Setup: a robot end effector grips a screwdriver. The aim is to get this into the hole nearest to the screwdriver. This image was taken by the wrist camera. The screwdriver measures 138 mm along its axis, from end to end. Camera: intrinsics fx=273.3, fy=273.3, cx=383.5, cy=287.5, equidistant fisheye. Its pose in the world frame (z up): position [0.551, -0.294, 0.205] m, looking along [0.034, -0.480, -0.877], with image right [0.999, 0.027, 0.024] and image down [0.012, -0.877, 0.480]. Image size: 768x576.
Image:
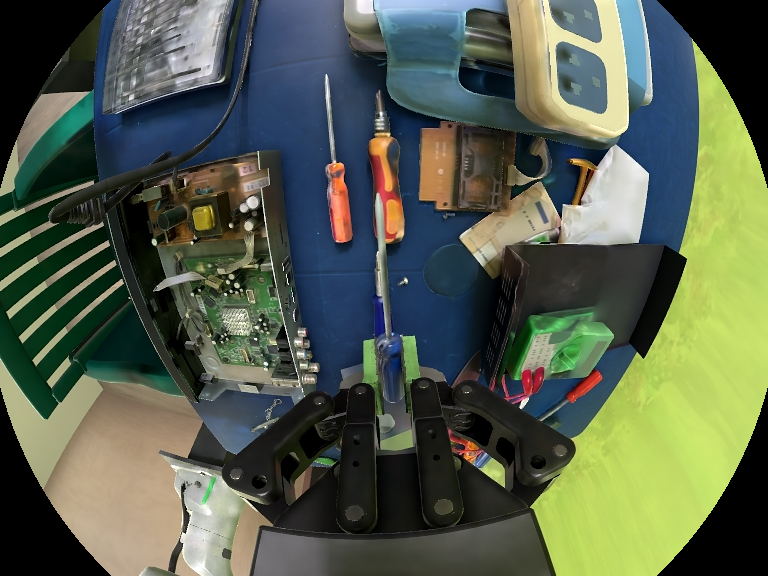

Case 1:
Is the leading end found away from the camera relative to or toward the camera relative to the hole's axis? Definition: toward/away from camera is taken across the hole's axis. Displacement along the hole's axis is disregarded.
Away

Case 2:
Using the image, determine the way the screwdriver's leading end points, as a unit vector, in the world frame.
[0.09, -0.99, -0.14]

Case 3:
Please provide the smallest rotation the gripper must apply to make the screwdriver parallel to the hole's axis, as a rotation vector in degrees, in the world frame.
[-8, -1, -1]

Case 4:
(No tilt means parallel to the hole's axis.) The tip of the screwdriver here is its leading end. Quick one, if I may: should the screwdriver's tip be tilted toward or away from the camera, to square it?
Toward

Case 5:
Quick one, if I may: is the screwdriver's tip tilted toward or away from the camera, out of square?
Away

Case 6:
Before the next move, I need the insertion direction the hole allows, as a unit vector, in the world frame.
[0.08, -1.00, 0.00]

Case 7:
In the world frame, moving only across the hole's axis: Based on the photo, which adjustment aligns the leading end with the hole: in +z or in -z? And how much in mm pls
+z, 2.0 mm

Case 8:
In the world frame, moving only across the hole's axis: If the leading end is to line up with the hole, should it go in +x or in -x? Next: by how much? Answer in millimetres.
-x, 9.7 mm

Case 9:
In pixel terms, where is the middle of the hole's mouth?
x=382, y=422

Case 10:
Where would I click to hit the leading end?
x=393, y=395

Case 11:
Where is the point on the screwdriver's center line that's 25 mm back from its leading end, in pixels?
x=391, y=375

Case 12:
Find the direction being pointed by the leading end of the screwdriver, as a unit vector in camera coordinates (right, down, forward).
[0.06, 0.80, 0.60]

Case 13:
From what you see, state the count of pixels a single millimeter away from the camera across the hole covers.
1.0

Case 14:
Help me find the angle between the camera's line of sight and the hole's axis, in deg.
33 degrees

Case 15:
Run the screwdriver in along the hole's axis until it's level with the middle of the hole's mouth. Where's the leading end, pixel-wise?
x=394, y=420

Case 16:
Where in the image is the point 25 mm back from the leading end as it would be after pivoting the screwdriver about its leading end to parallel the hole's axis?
x=392, y=370

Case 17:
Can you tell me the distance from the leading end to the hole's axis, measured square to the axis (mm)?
9.9 mm

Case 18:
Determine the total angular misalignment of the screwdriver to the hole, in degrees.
8 degrees
